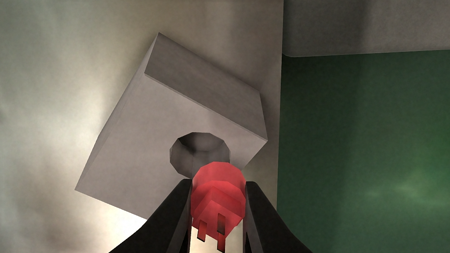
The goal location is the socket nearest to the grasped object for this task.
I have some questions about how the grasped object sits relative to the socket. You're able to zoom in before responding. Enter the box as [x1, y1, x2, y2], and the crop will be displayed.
[120, 73, 300, 253]
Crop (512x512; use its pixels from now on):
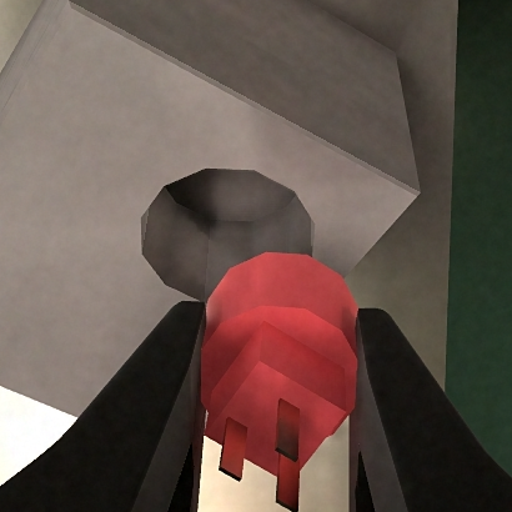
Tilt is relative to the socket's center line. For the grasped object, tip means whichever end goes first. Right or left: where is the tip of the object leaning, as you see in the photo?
right
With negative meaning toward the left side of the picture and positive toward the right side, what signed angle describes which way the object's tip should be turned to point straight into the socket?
-2.7°
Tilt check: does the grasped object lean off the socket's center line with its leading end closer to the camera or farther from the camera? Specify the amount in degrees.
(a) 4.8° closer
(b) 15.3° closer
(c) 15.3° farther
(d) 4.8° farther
c
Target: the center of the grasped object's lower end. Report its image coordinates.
(282, 317)
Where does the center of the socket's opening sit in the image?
(227, 239)
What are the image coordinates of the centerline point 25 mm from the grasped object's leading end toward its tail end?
(273, 445)
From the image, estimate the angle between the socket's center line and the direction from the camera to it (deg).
39.0°
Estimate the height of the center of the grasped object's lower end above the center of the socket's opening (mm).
13.6 mm
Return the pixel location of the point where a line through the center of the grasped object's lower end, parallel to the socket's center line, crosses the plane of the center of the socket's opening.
(282, 242)
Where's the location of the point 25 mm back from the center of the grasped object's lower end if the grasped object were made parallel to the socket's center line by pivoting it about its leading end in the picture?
(283, 499)
